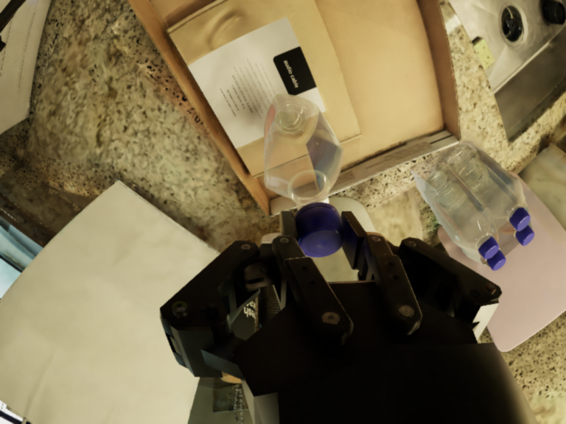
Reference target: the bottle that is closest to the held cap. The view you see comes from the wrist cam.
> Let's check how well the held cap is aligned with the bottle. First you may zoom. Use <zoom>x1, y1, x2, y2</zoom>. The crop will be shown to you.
<zoom>270, 170, 370, 270</zoom>
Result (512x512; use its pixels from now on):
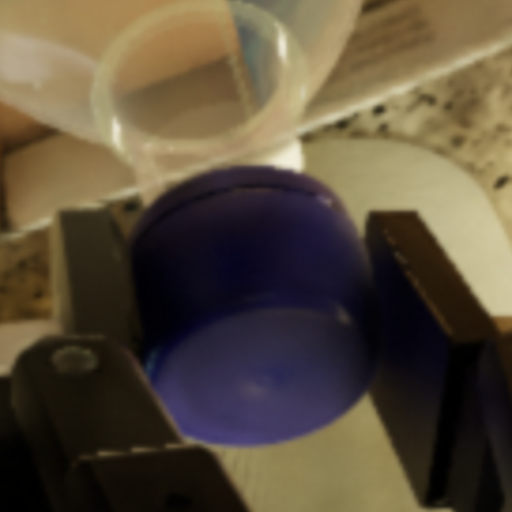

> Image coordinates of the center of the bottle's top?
x=220, y=172

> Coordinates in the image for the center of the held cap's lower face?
x=239, y=247

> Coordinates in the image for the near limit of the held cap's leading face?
x=218, y=163

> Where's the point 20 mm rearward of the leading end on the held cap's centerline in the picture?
x=261, y=369

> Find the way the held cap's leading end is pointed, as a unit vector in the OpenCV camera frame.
[-0.05, -0.69, 0.72]

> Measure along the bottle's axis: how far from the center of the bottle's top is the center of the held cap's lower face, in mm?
15.4 mm

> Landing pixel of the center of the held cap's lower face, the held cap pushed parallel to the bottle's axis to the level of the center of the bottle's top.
x=221, y=173

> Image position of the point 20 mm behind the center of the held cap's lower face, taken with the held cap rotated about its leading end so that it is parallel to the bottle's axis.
x=266, y=360

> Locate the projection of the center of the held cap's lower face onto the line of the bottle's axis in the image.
x=238, y=247

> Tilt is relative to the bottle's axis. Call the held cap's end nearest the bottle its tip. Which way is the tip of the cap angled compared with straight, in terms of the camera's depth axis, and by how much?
Toward the camera, 4.0°

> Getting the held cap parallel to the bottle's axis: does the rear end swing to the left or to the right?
Right
